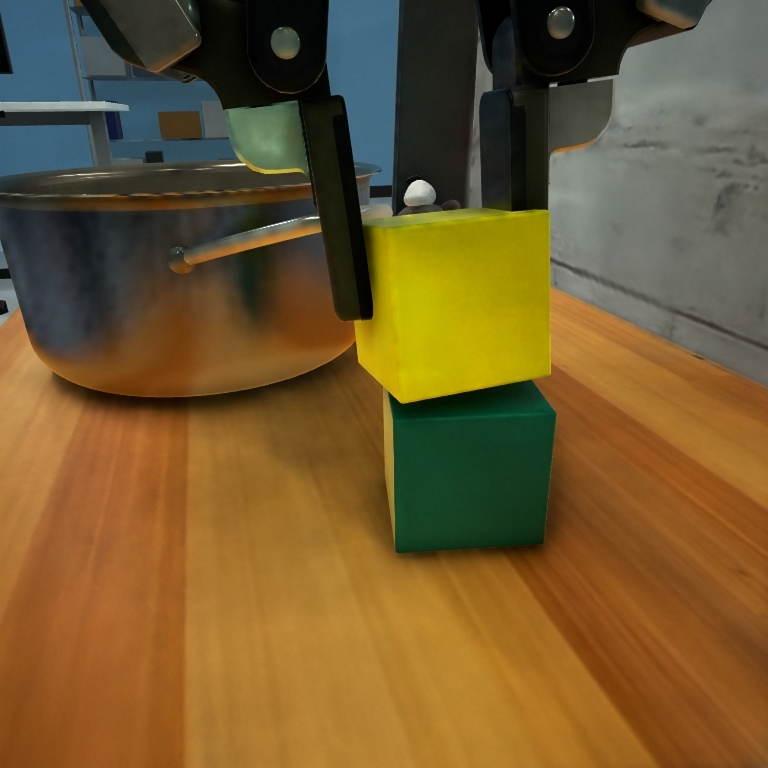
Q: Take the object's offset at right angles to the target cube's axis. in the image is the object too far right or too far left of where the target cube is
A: too far left
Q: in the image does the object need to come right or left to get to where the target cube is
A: right
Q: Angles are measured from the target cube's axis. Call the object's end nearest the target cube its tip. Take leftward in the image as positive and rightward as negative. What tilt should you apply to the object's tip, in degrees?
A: 4°
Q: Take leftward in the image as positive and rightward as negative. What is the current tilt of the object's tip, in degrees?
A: -4°
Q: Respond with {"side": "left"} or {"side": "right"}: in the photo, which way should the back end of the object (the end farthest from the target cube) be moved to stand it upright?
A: {"side": "right"}
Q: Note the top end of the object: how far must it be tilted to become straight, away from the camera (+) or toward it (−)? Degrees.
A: -5°
